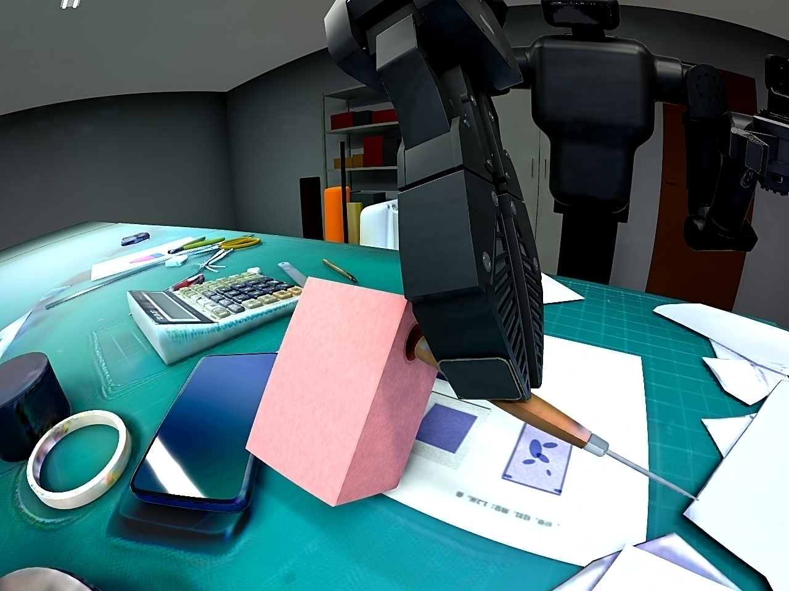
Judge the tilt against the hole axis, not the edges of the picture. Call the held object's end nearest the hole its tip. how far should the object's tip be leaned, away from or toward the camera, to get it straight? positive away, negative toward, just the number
-3°
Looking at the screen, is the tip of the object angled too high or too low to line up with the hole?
Too high
